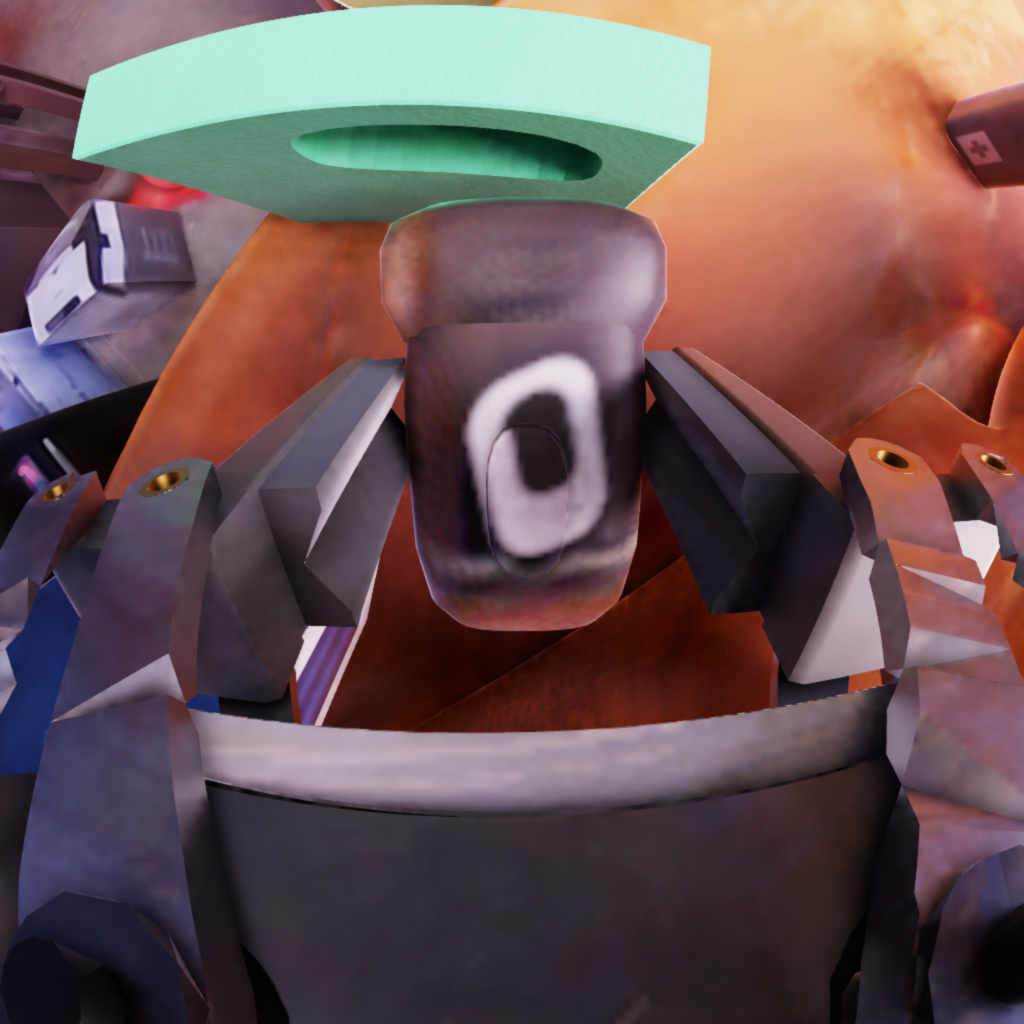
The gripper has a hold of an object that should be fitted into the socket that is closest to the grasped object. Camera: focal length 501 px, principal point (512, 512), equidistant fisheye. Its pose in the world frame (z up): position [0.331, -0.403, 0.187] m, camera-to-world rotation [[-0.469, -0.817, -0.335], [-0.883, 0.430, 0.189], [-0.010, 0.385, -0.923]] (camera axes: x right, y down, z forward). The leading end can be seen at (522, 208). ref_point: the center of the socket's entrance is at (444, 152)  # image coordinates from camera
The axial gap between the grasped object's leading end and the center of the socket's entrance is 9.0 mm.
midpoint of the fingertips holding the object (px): (523, 396)
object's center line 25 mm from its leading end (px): (524, 331)
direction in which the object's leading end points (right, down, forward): [-0.02, -0.93, -0.37]
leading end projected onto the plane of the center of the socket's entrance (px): (528, 166)
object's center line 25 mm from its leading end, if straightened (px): (506, 330)
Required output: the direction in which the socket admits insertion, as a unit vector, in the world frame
[0.82, -0.57, 0.00]
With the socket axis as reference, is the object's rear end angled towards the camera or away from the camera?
towards
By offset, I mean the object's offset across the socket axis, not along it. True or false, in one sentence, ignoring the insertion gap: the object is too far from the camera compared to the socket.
True, it is too far from the camera.
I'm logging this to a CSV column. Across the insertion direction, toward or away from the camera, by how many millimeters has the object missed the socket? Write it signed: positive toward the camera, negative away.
-3.3
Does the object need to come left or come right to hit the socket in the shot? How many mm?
Left, 16.2 mm
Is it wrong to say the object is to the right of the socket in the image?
No
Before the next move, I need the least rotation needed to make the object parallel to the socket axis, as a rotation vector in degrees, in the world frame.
[-1, -1, -8]
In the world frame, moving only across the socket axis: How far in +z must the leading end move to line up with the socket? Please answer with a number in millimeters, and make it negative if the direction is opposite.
4.8
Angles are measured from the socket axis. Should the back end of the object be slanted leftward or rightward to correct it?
It should be slanted leftward.
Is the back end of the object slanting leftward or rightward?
It slants rightward.
